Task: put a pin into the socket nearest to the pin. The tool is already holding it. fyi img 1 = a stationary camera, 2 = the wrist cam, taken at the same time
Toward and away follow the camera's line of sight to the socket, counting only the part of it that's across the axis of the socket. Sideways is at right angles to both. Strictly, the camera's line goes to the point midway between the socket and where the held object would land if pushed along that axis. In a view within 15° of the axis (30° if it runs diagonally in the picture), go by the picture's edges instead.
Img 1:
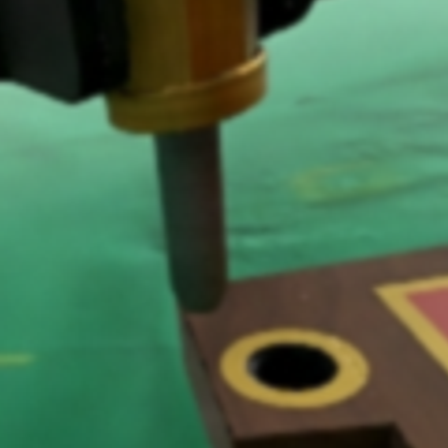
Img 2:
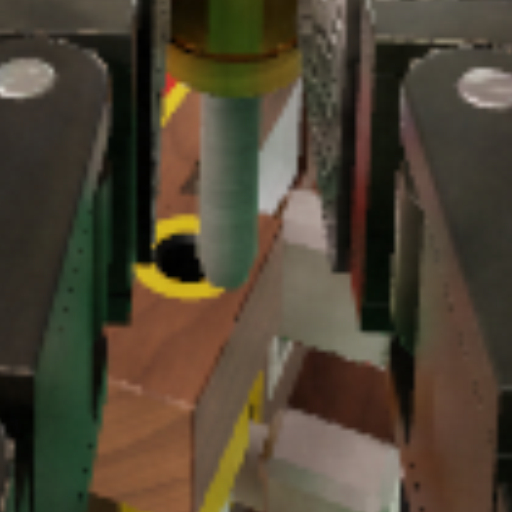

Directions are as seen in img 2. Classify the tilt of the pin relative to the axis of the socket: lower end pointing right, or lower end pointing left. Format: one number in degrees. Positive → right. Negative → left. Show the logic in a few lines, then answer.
Lower end at (226, 278)
30 mm back along its center line: (233, 4)
If it were straight, that would be at (233, 9)
The difference has a component of 0.7 px right
At about 10.25 px/mm, that's 0.7 / 10.25 = 0.1 mm
Its upper end leans asin(0.1 / 30) = 0° that way
So: 0
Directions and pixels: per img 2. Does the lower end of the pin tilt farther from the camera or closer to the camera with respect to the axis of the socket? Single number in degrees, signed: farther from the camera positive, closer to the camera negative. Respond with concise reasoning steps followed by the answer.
Lower end at (226, 278)
30 mm back along its center line: (233, 4)
If it were straight, that would be at (233, 9)
The difference has a component of 4.6 px farther from the camera
At about 5.07 px/mm, that's 4.6 / 5.07 = 0.9 mm
Its upper end leans asin(0.9 / 30) = 2° that way, so its lower end points closer to the camera
So: -2
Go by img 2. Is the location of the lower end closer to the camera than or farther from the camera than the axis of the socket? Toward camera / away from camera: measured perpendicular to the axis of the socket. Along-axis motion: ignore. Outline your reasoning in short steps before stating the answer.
Img 2: lower end at (226, 278), socket at (189, 255)
Img 1: lower end at (200, 305), socket at (290, 365)
Let g be the gap along the axis, d the offset away from img 2's camera, and s the offset to the right in img 2
s ≈ 4.0 mm
In img 2 it looks -2.0 mm out along the axis: 0.78 g + 0.62 d - 0.01 s = -2.0
In img 1 it looks 6.7 mm out along the axis: 0.78 g - 0.5 d - 0.36 s = 6.7
Solving: g = 4.7 mm, d = -9.0 mm
So: Closer
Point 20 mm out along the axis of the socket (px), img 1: (285, 195)
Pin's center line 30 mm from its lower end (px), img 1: (178, 44)
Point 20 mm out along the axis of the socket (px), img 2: (192, 91)
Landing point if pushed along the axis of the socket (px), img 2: (225, 317)
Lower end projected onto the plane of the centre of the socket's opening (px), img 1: (204, 337)
